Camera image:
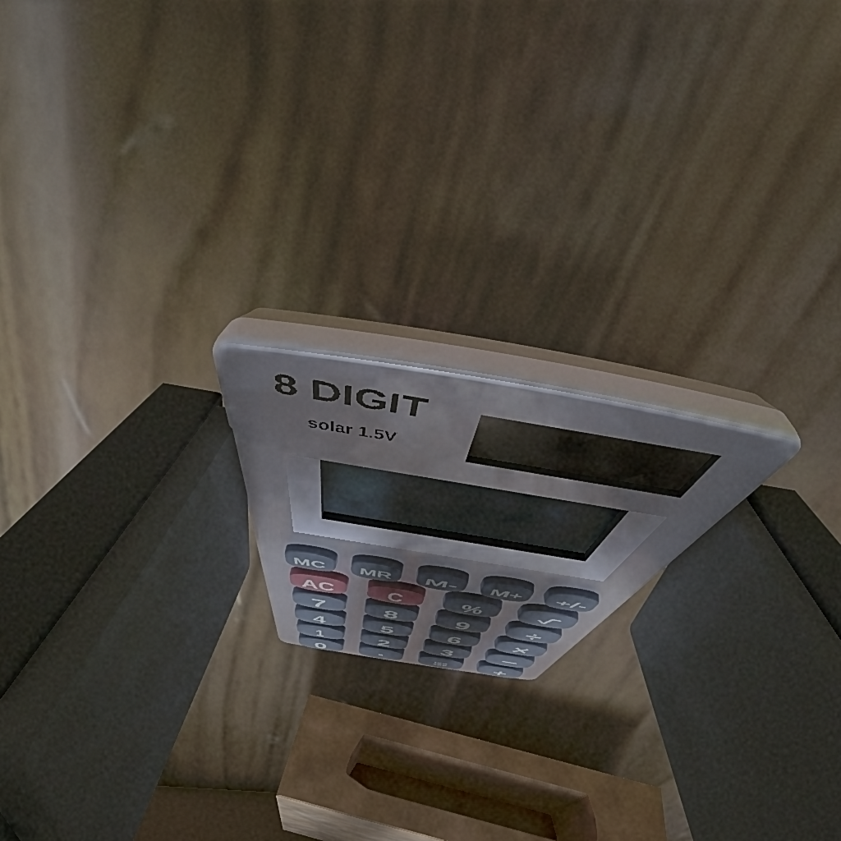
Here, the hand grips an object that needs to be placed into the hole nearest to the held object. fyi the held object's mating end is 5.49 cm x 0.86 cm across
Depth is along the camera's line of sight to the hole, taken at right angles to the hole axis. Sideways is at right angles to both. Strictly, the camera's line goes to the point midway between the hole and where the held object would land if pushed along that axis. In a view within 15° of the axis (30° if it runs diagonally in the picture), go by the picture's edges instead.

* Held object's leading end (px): (408, 648)
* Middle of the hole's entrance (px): (472, 789)
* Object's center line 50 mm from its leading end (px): (448, 544)
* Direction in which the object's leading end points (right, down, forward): [-0.13, 0.63, 0.76]
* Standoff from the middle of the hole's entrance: 23.6 mm
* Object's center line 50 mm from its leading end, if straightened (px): (451, 514)
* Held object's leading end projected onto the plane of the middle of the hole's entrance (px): (395, 686)

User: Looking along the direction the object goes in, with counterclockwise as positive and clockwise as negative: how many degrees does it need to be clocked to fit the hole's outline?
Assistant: -6°

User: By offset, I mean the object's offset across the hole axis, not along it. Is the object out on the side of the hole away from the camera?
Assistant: Yes

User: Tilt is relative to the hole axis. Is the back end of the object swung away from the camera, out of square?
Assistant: No

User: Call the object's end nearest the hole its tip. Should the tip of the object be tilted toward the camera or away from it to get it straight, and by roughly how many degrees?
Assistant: Toward the camera, 5°
